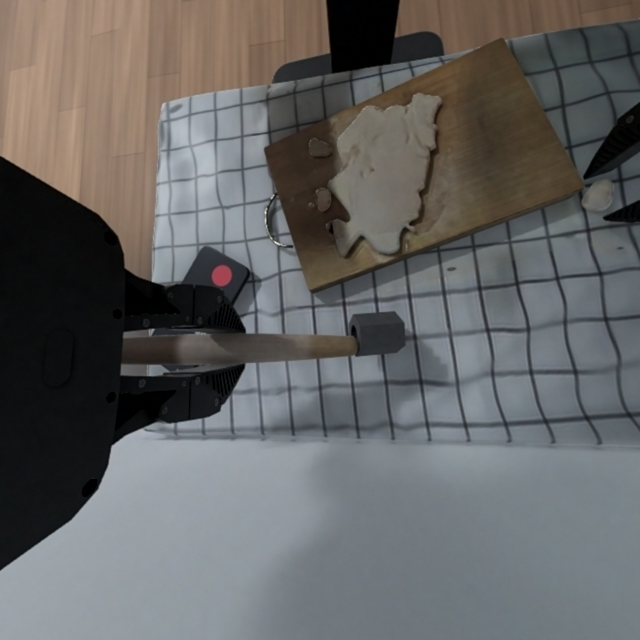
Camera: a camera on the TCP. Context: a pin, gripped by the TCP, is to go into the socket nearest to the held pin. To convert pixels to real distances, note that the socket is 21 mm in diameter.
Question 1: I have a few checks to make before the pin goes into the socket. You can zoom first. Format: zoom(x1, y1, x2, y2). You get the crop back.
zoom(280, 300, 390, 410)
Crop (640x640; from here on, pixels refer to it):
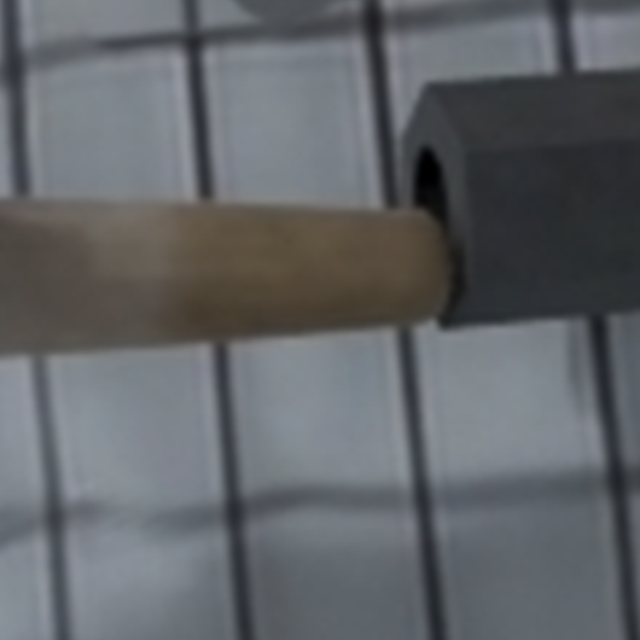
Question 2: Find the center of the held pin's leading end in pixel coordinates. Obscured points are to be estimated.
[440, 267]
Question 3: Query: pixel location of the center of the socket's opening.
[430, 207]
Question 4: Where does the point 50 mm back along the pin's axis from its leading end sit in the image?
[130, 273]
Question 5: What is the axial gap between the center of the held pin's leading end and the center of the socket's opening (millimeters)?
1 mm
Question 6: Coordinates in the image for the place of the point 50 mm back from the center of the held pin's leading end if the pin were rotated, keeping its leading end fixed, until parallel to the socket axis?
[131, 295]
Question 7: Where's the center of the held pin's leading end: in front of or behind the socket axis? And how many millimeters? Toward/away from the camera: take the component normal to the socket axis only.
Can't tell exactly from this view: somewhere between 16 mm in front and 1 mm in front. A closer look or another angle would help.
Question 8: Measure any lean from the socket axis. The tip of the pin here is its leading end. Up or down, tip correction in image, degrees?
Up 3.9°
